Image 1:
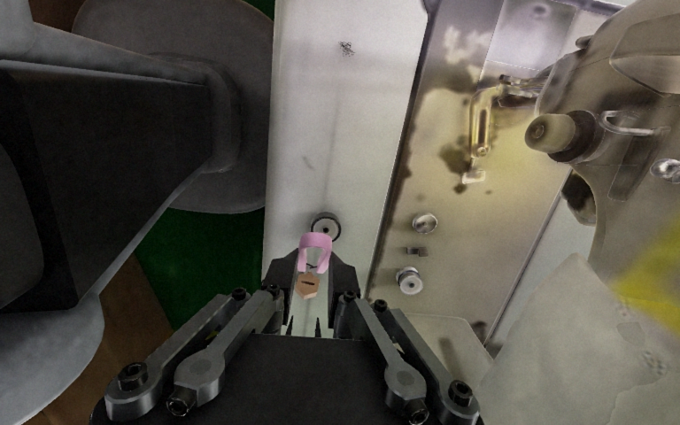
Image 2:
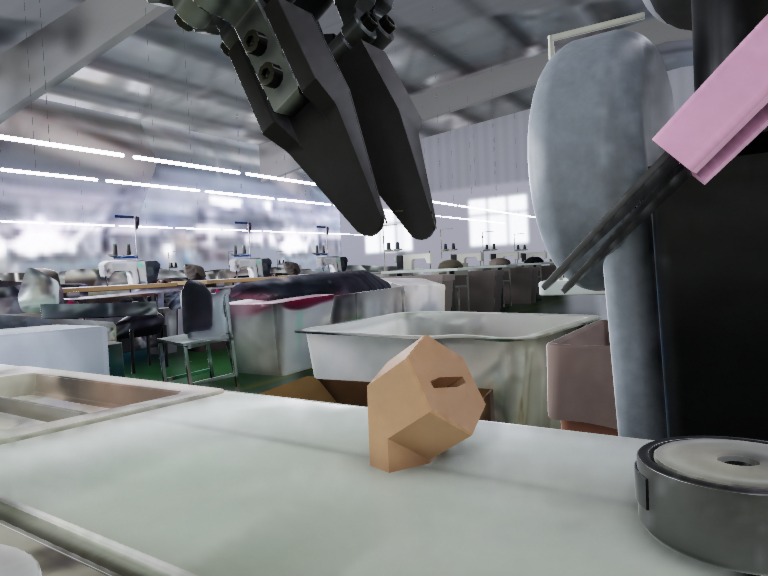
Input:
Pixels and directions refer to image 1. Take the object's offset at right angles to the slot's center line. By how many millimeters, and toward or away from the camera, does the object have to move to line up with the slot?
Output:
4.2 mm away from the camera.
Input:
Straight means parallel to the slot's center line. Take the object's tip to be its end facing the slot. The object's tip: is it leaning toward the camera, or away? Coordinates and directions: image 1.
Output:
away
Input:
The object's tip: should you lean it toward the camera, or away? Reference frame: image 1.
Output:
toward
